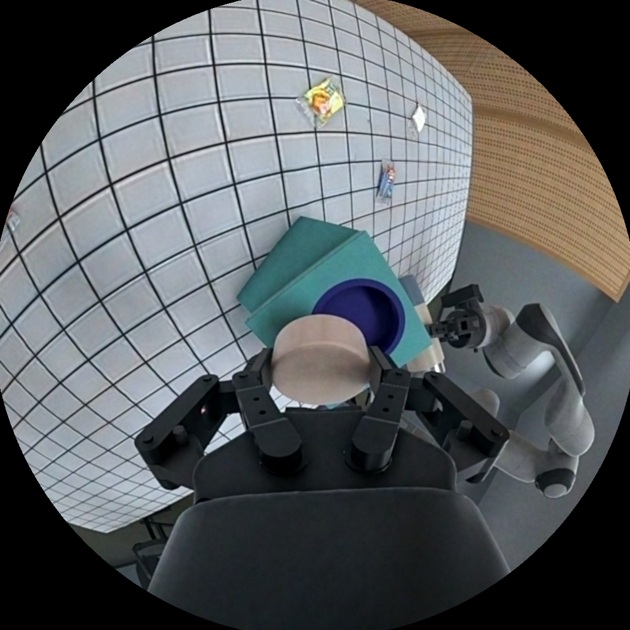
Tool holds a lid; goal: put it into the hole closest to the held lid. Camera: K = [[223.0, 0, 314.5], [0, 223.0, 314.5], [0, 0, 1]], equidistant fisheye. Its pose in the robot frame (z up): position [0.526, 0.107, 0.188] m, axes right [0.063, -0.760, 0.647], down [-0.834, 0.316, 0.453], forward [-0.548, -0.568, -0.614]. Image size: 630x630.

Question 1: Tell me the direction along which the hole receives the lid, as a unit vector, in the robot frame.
[-0.22, -0.63, -0.74]
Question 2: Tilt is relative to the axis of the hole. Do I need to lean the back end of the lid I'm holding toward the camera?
Yes.
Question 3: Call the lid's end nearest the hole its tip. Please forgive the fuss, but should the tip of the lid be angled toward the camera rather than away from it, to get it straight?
No
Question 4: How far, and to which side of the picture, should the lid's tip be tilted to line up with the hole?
4° to the left
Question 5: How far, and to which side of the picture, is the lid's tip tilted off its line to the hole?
4° to the right
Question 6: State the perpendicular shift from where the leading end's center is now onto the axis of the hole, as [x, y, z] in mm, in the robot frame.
[9.9, -24.6, 18.1]
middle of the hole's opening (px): [359, 327]
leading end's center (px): [320, 350]
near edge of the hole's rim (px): [349, 287]
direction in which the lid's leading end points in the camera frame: [-0.01, -0.59, 0.80]
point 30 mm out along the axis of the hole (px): [367, 345]
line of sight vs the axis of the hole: 26°
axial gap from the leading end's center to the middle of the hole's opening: 21 mm
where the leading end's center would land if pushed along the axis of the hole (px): [319, 337]
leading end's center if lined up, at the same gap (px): [364, 339]
